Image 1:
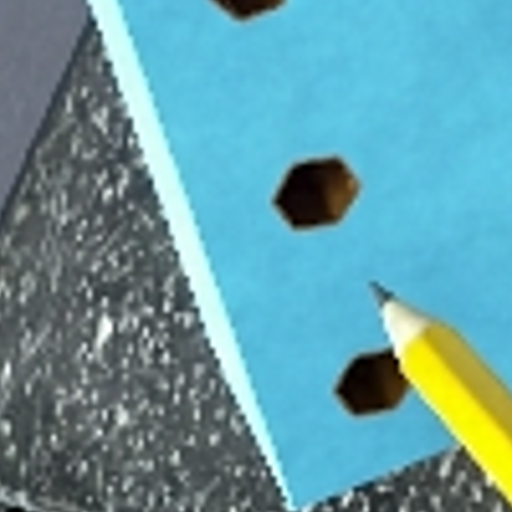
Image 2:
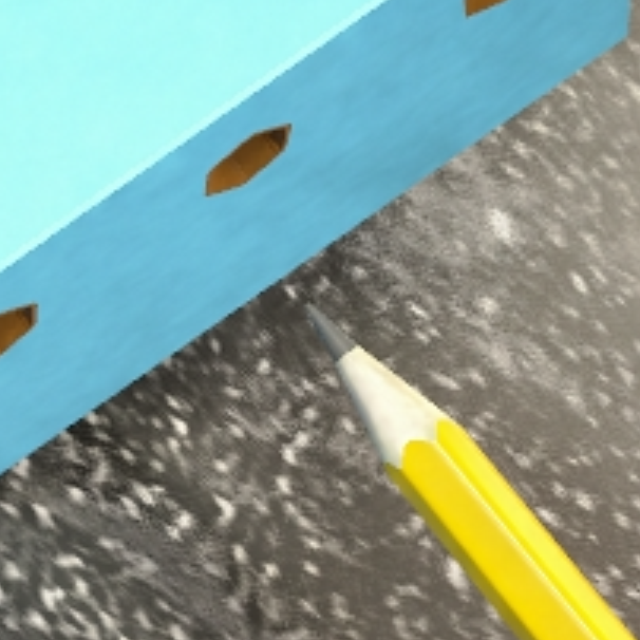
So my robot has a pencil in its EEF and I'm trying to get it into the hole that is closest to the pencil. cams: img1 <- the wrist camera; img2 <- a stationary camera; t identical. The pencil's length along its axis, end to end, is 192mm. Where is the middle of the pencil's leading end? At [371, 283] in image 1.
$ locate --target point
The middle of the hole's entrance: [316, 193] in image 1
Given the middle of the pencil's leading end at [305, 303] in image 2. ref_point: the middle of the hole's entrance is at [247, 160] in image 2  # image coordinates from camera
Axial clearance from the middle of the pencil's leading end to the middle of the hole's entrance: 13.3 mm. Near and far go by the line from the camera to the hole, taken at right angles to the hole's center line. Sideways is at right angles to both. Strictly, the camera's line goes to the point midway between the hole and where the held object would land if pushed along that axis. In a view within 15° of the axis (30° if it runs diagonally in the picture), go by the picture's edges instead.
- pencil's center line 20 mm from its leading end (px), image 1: [454, 380]
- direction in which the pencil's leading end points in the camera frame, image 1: [-0.52, -0.44, 0.73]
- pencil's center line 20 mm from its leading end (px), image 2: [458, 492]
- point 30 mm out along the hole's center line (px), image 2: [463, 433]
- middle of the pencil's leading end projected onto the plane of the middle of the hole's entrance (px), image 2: [215, 187]
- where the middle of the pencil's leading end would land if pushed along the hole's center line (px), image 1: [332, 216]
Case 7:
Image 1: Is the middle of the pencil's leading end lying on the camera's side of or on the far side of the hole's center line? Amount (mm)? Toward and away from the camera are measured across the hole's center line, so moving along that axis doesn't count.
far side, 4 mm
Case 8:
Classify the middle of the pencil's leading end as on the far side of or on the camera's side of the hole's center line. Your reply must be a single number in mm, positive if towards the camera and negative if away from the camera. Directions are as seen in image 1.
-4
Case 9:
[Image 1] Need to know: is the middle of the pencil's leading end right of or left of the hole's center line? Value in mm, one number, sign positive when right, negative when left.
0
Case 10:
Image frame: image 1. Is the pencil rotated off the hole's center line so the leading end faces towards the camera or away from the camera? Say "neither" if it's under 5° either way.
neither
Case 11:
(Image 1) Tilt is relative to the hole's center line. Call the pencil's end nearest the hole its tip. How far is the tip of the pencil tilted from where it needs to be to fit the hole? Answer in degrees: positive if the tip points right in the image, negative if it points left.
-6.6°
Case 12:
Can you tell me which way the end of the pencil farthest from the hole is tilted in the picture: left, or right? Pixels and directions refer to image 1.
Right
